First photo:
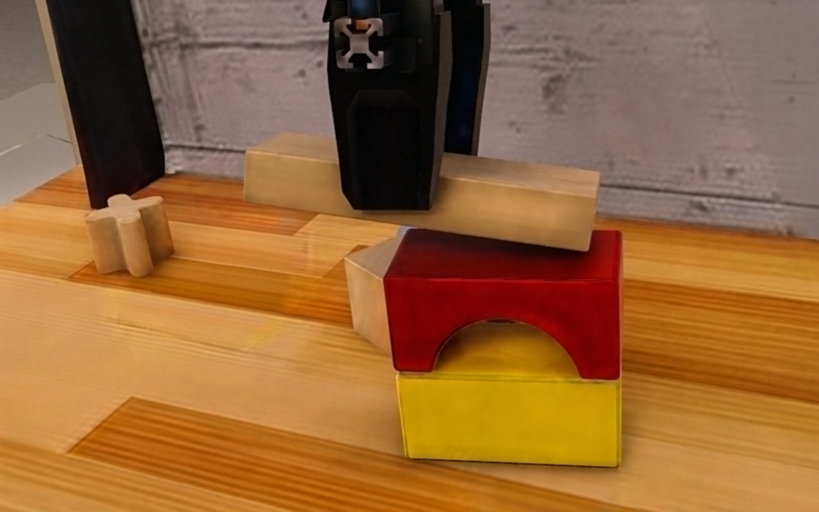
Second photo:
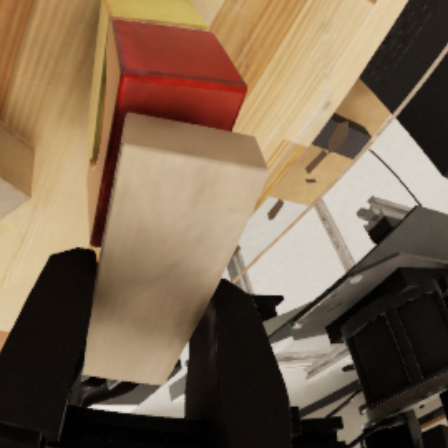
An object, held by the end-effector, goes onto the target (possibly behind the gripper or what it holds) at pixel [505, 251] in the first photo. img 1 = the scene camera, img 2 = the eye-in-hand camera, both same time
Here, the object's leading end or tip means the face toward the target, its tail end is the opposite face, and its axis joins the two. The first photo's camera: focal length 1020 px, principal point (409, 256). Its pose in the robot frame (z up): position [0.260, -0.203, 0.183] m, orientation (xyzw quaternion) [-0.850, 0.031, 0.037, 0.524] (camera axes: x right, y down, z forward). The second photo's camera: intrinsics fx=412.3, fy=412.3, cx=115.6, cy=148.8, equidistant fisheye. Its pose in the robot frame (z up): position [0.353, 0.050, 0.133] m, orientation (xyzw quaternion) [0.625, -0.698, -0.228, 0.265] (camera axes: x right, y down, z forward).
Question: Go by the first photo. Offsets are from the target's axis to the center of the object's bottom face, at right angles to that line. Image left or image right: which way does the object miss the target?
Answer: Image left

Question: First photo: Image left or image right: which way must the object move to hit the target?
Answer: Image right

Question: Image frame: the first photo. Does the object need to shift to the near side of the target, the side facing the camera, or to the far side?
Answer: near

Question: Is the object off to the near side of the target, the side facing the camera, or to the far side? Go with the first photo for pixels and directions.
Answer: far

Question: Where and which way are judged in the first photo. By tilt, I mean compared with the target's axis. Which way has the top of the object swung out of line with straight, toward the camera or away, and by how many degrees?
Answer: Away from the camera, 9°

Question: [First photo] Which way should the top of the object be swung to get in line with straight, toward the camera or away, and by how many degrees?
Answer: Toward the camera, 9°

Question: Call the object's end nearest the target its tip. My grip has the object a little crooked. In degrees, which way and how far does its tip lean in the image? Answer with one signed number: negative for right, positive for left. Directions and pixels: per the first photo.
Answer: 10°

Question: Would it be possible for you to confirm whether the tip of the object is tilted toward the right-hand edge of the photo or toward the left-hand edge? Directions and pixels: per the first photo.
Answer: It is tilted toward the left-hand edge.
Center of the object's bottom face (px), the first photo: (421, 213)
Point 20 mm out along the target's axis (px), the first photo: (501, 182)
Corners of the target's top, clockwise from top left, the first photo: (406, 226), (623, 228), (619, 281), (381, 276)
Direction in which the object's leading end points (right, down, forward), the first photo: [-0.08, 0.95, 0.30]
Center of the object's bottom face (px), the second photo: (151, 265)
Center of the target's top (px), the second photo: (159, 180)
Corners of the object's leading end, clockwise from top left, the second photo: (126, 110), (256, 135), (164, 352), (83, 340)
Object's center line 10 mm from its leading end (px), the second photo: (150, 292)
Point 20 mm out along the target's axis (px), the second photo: (173, 243)
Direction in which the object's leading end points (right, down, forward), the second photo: [0.09, -0.51, 0.85]
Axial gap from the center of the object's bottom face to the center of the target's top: 11.5 mm
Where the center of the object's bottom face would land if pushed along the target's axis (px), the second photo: (145, 232)
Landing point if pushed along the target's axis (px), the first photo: (425, 252)
